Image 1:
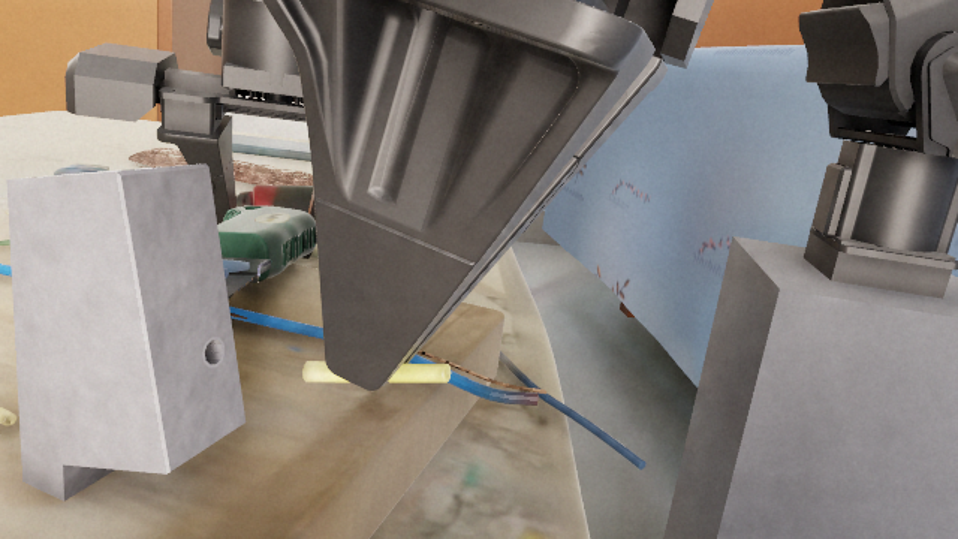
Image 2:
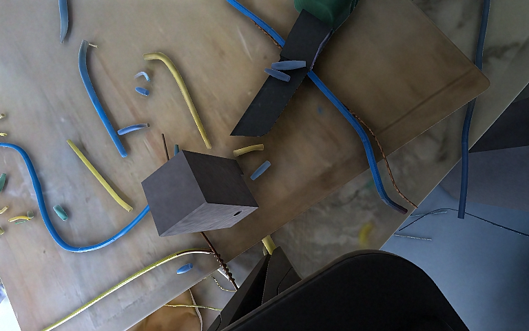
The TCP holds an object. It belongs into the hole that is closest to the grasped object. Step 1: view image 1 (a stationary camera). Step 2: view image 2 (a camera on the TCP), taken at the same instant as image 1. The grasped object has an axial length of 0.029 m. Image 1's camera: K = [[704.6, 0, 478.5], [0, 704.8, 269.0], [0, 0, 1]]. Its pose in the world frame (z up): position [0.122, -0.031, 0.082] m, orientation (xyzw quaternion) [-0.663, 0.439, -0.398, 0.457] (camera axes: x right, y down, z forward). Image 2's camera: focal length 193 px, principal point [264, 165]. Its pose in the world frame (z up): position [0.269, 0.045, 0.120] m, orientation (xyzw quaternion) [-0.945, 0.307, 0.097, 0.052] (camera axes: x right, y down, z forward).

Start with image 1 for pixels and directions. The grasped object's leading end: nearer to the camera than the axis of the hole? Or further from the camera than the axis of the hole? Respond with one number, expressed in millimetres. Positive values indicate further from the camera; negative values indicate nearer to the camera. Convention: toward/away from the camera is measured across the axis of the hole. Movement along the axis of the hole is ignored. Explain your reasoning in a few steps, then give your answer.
Image 1: leading end at [308, 371], hole at [213, 352]
Image 2: leading end at [265, 237], hole at [238, 213]
Let g be the gap along the axis, d the offset away from image 1's camera, and s the offset downward in image 1
s ≈ 3.1 mm
In image 1 it looks 17.1 mm out along the axis: 0.78 g + 0.62 d - 0.01 s = 17.1
In image 2 it looks 6.3 mm across the axis (right is positive): 1.0 d + 0.05 s = 6.3
Solving: g = 17.1 mm, d = 6.1 mm
Answer: 6.1
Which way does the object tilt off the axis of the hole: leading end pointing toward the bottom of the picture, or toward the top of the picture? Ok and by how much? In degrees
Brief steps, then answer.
Leading end at [308, 371]
20 mm back along its center line: [404, 372]
If it were straight, that would be at [404, 374]
The difference has a component of 1.9 px toward the top of the picture
At about 5.53 px/mm, that's 1.9 / 5.53 = 0.3 mm
Its back end leans asin(0.3 / 20) = 1° that way, so its leading end points toward the bottom of the picture
Answer: 1° down
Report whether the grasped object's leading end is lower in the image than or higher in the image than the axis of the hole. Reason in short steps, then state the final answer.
Leading end at [308, 371], hole at [213, 352]
Gap along the axis ≈ 17.0 mm
Pushed straight in, it lands at [233, 368]
Its miss has a component of 16.0 px toward the bottom of the picture
Scale that way ≈ 5.18 px/mm
Offset = 16.0 / 5.18 = 3.1 mm
Answer: lower
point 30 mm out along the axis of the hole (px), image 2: [268, 270]
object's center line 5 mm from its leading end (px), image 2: [270, 246]
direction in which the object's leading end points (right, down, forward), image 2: [-0.51, -0.77, 0.38]
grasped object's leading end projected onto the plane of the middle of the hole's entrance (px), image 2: [249, 208]
